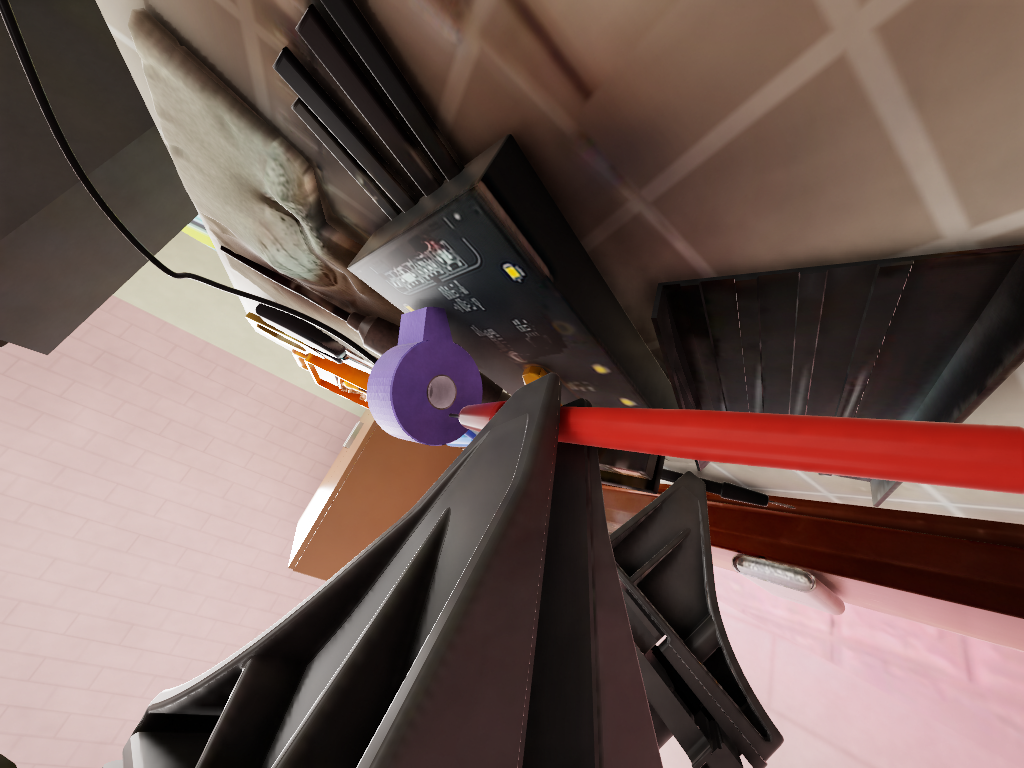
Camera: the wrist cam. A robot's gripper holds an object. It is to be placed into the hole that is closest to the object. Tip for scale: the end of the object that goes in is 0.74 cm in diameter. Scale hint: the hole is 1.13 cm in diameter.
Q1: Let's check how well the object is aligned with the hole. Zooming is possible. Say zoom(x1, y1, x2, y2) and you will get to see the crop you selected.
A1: zoom(400, 340, 520, 460)
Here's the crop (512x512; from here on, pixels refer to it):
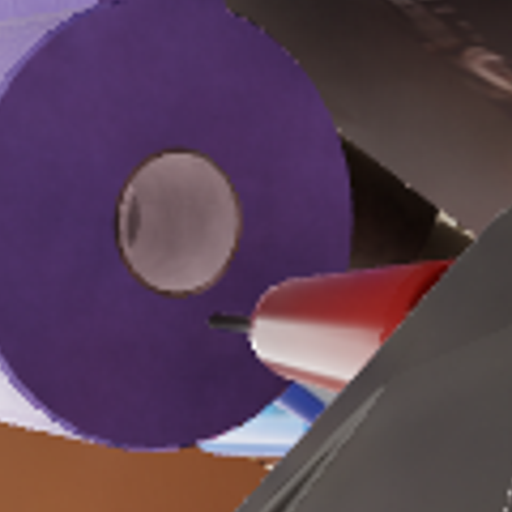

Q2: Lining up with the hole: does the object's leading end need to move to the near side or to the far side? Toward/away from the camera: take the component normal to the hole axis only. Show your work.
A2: Leading end at (207, 321), hole at (180, 222)
Gap along the axis ≈ 1.8 mm
Pushed straight in, it lands at (195, 319)
Its miss has a component of 23.8 px to the far side
Scale that way ≈ 10.27 px/mm
Offset = 23.8 / 10.27 = 2.3 mm
Answer: Near side

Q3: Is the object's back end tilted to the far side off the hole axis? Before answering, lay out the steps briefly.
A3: If it were straight, the object would be seen about 35° from end-on
It's seen about 26° from end-on
Its back end leans 35 - 26 = 9° to the near side, so its leading end points to the far side
Answer: No

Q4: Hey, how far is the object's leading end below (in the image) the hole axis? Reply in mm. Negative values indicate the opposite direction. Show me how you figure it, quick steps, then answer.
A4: Leading end at (207, 321), hole at (180, 222)
Gap along the axis ≈ 1.8 mm
Pushed straight in, it lands at (195, 319)
Its miss has a component of 96.2 px toward the bottom of the picture
Scale that way ≈ 12.18 px/mm
Offset = 96.2 / 12.18 = 7.9 mm
Answer: 7.9

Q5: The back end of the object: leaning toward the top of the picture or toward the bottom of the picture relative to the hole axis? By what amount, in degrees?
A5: 1 deg up
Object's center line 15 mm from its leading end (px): (299, 328)
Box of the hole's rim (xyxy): [119, 153, 237, 291]
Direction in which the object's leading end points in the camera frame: [-0.60, 0.04, 0.80]
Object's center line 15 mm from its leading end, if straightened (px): (323, 334)
